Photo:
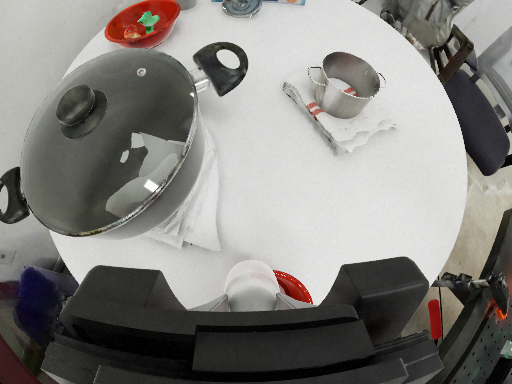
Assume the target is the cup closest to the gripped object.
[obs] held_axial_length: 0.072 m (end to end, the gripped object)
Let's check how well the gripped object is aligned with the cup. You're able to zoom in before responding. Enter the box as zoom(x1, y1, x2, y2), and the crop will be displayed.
zoom(120, 120, 380, 380)
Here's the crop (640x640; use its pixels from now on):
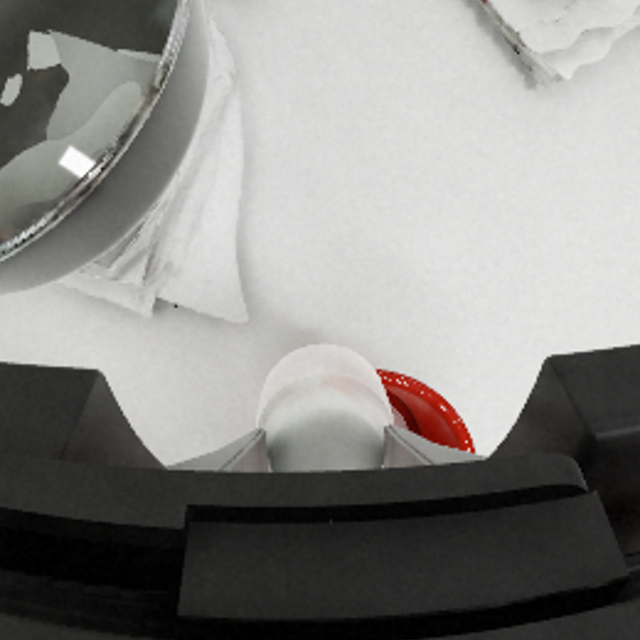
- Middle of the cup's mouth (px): (367, 482)
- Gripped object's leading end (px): (323, 403)
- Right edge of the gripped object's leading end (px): (384, 402)
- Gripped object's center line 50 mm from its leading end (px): (326, 454)
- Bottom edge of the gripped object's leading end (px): (322, 459)
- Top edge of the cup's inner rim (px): (367, 379)
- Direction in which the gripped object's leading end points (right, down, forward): [-0.04, 0.08, 1.00]
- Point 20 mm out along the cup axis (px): (373, 494)
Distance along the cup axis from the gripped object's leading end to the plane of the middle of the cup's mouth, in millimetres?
Unclear when looking along the axis: about 0 to 19 mm. A look from the side would help.
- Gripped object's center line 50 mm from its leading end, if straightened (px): (330, 418)
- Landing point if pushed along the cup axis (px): (321, 400)
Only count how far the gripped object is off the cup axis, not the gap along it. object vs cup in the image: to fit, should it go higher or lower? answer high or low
low
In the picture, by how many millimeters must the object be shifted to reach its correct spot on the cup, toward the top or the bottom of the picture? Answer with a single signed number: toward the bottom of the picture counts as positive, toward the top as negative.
+33.6 mm
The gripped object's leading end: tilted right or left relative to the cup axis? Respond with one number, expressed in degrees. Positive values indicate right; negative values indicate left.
1.3
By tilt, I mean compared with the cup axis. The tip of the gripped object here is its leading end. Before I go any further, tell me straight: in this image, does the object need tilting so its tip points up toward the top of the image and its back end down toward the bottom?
No
